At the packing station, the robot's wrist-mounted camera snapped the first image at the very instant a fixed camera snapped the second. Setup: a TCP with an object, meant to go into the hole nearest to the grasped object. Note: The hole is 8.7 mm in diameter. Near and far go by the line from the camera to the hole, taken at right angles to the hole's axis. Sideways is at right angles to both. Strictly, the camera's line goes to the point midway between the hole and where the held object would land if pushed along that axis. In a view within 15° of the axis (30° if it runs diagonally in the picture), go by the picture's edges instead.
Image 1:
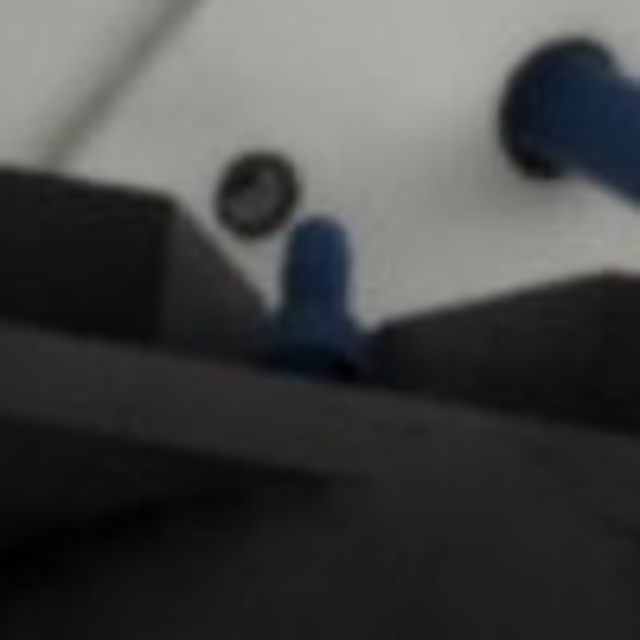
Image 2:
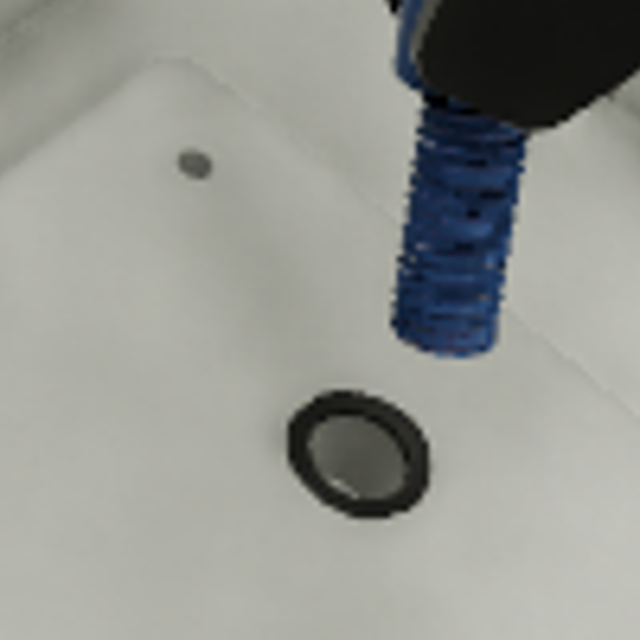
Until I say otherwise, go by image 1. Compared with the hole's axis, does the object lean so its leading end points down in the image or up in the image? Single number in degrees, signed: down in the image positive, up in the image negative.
-25

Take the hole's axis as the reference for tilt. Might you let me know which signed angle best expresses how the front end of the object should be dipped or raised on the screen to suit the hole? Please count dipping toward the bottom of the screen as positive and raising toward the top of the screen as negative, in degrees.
+25°

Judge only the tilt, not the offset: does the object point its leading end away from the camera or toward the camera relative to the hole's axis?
Away
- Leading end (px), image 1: (318, 245)
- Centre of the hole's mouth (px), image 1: (257, 196)
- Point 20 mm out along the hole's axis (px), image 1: (321, 254)
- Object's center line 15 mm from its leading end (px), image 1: (314, 316)
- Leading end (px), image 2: (442, 335)
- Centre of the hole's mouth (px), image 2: (360, 454)
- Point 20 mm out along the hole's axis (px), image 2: (451, 310)
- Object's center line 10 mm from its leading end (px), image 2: (460, 214)
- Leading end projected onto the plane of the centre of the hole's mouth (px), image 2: (362, 460)
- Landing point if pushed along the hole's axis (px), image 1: (261, 194)

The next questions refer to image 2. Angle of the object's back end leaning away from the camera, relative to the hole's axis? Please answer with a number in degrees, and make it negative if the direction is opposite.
19

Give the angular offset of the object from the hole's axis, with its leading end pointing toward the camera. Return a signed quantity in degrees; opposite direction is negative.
19
